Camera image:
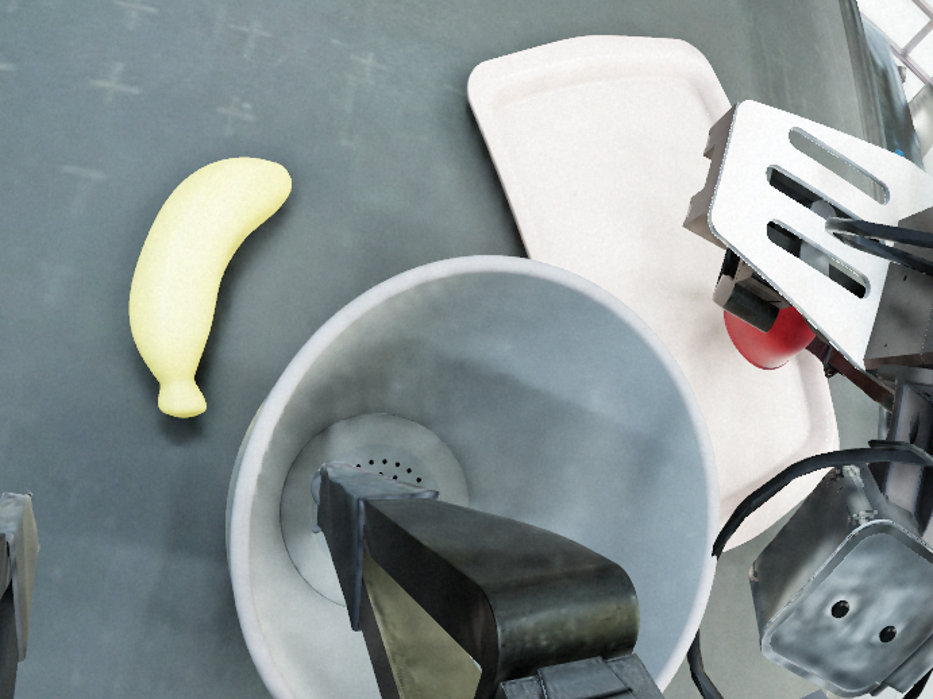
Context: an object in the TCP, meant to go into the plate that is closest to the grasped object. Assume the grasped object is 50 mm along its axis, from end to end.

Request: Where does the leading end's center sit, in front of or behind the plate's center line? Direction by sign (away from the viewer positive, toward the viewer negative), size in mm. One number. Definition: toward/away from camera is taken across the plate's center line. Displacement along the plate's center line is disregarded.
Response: +22.0
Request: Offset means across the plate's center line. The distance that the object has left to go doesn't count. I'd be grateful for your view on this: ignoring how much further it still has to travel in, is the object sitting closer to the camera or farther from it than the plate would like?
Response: farther
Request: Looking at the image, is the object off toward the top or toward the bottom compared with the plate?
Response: It's off toward the bottom of the image.
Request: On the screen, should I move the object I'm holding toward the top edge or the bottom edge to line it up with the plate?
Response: top
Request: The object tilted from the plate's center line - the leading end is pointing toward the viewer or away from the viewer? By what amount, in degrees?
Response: 11 degrees away
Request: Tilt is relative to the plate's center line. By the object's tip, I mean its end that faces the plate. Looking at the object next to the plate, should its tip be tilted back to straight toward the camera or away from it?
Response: Its tip should be tilted back toward the camera.
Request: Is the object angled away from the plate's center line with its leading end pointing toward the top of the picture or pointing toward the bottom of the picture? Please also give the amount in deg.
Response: 10 degrees down
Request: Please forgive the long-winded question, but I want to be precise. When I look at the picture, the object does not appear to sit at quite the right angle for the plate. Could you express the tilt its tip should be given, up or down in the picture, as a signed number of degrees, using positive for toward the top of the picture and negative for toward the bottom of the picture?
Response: +10°
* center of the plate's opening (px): (691, 274)
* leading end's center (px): (759, 320)
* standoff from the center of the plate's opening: 11.8 mm
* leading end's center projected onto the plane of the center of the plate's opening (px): (742, 325)
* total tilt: 14 degrees
